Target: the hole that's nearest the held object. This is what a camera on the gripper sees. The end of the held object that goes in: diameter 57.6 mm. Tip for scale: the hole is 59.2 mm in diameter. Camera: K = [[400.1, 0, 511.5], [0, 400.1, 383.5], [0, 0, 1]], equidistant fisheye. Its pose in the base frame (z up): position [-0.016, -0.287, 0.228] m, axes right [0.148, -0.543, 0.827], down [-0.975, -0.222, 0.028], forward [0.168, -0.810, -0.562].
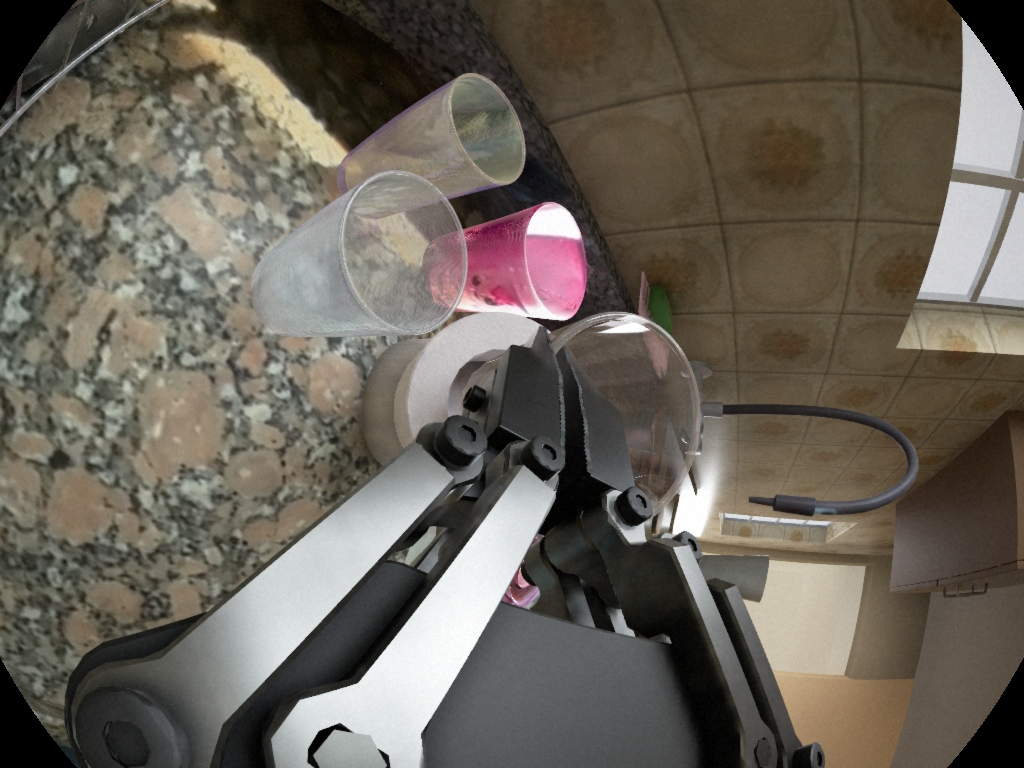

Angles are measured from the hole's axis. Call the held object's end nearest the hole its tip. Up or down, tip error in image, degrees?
Up 6°

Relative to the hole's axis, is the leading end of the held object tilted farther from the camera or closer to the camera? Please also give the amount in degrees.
1° farther

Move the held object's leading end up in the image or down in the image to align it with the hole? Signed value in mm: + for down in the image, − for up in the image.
-0.7

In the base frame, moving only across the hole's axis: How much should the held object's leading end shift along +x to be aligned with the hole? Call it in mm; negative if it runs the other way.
0.7

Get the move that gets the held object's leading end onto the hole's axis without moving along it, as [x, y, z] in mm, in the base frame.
[0.7, 0.2, -0.1]

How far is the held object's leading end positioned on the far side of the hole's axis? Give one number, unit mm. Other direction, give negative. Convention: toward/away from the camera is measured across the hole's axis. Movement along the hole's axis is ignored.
0.0

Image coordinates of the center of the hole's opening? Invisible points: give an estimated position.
[504, 406]

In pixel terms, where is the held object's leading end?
[508, 407]

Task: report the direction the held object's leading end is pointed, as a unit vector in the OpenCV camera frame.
[-0.38, 0.00, 0.93]

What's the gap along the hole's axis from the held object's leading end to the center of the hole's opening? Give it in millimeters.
4.4 mm

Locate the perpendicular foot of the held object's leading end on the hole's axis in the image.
[507, 406]

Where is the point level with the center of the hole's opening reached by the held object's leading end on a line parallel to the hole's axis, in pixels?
[504, 408]
